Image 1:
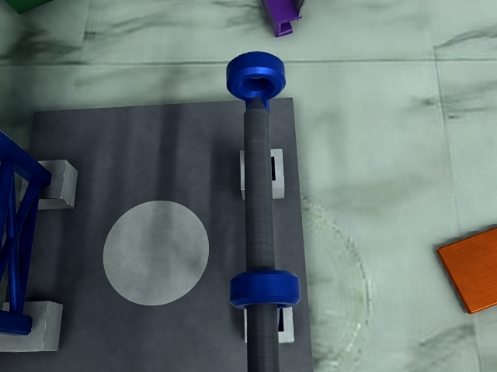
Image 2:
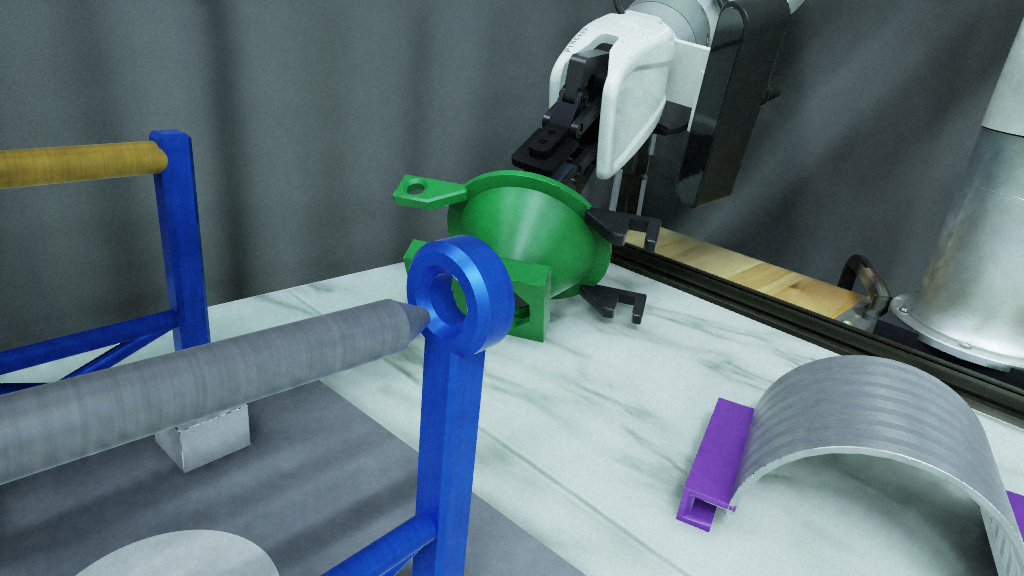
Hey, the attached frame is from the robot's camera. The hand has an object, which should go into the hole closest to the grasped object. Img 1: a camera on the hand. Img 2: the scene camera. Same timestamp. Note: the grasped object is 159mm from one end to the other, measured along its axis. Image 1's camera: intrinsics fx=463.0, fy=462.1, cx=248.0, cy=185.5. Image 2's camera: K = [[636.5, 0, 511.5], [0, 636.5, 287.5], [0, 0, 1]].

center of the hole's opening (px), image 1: [256, 88]
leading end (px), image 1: [255, 98]
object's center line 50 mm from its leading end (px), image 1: [258, 196]
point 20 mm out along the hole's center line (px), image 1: [257, 125]
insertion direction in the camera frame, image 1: [-0.03, -0.93, 0.36]
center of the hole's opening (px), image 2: [440, 302]
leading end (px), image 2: [425, 316]
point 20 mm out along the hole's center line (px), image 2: [368, 326]
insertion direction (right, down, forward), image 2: [0.66, -0.23, 0.71]
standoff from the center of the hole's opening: 0.41 cm
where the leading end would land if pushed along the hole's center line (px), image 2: [438, 311]
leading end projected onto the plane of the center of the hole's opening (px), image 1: [255, 91]

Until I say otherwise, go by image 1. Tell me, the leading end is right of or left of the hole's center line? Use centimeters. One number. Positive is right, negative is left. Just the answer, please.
-0.04

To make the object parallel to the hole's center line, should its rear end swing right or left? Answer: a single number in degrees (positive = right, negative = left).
1

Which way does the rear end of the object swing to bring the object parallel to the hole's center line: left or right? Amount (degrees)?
right, 1°

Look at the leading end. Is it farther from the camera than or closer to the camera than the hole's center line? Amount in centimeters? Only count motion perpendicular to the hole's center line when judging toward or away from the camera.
farther, 0.25 cm

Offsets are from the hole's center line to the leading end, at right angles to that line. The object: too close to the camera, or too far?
Too far

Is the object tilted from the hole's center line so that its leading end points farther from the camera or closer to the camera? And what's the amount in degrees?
farther, 3°

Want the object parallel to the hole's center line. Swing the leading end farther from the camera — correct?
no

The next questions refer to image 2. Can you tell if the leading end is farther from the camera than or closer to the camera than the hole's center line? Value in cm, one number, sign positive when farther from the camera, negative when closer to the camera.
0.17

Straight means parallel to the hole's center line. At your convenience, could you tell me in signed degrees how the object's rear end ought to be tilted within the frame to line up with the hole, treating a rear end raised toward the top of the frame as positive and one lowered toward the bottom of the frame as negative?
-3°

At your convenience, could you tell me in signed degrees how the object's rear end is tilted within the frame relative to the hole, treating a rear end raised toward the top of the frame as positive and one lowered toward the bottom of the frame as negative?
+3°
